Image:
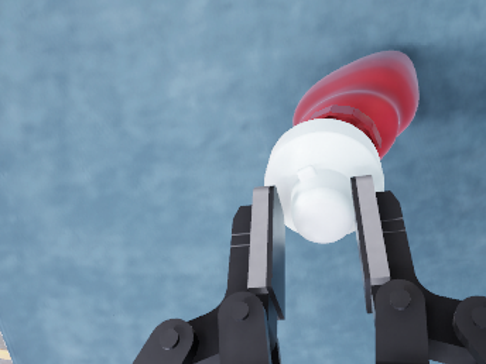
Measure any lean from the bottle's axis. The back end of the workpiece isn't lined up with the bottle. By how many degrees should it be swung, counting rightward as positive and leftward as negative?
-9.0°
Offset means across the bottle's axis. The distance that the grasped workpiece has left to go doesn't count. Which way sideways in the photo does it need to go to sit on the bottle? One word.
right
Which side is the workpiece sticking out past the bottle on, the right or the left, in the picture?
left
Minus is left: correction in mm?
2 mm
